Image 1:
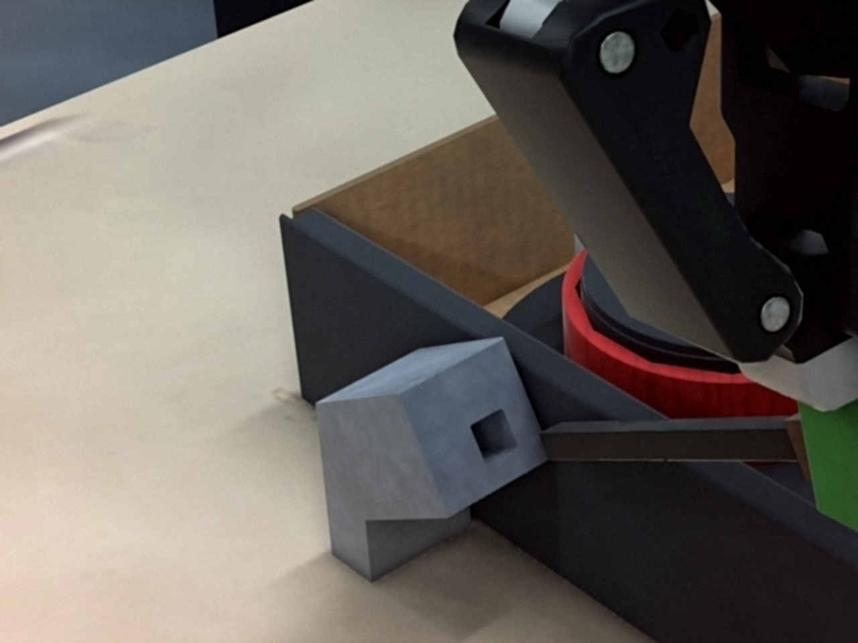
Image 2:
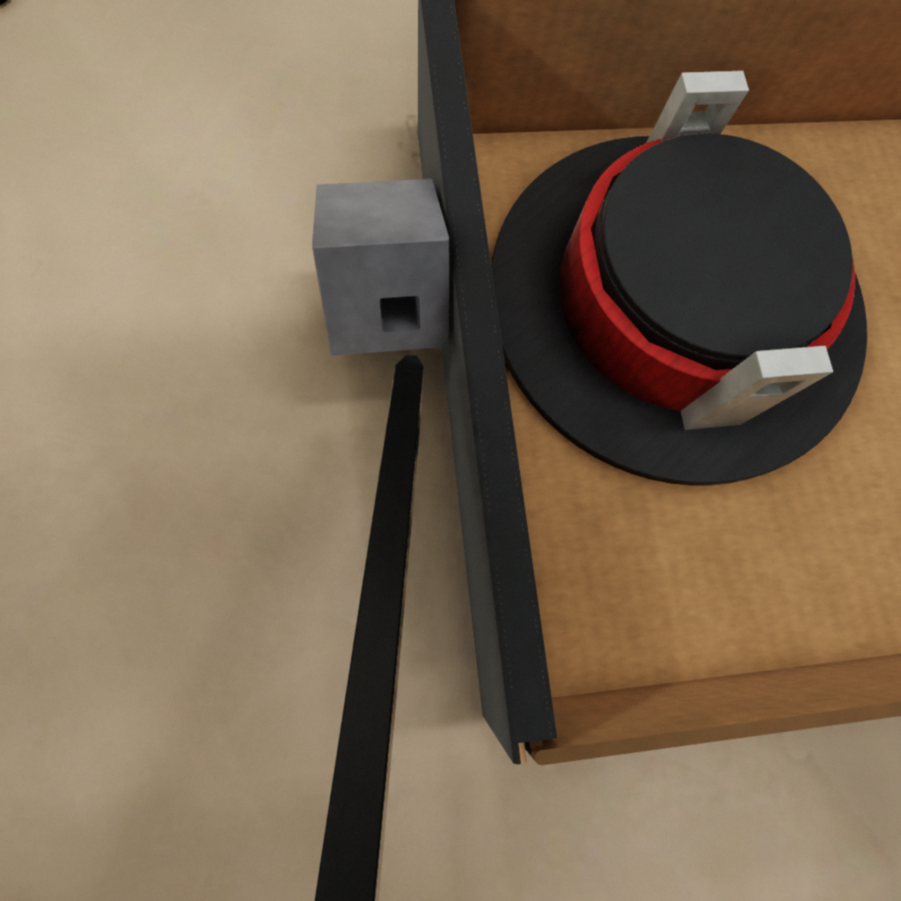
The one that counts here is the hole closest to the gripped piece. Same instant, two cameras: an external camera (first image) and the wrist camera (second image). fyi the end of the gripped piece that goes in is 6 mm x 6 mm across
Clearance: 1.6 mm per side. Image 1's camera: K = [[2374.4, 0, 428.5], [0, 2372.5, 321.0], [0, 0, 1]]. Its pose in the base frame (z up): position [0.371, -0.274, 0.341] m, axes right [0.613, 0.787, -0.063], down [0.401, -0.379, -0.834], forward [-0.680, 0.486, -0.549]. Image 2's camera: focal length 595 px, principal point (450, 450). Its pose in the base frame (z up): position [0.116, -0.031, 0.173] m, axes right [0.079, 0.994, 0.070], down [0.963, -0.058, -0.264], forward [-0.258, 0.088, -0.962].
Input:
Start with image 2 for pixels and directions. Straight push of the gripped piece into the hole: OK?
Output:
Not yet. Tilt the gripped piece's tail end 8 degrees to the right and 2 degrees further from the camera, pivoting on its leading end. Move the gripped piece 2.5 mm nearer to the camera. Then push it straight in.
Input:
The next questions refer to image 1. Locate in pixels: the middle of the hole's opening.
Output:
(494, 436)
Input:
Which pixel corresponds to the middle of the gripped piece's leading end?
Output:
(543, 441)
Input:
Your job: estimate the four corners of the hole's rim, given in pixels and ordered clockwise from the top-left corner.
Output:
(469, 425), (502, 407), (518, 446), (485, 465)
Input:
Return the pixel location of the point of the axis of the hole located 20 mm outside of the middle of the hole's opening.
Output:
(547, 432)
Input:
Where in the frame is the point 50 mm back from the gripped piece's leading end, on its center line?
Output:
(658, 439)
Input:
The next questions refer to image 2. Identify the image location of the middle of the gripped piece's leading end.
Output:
(411, 360)
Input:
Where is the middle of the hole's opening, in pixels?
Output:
(400, 314)
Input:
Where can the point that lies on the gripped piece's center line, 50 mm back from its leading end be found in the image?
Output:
(390, 537)
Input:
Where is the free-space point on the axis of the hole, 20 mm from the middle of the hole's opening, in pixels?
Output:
(407, 364)
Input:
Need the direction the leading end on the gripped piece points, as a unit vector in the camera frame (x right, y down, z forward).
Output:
[0.02, -0.68, 0.73]
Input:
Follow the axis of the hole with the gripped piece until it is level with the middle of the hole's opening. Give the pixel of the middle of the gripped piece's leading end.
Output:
(406, 322)
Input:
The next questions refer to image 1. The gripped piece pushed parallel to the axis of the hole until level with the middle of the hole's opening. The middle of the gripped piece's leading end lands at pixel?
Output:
(502, 444)
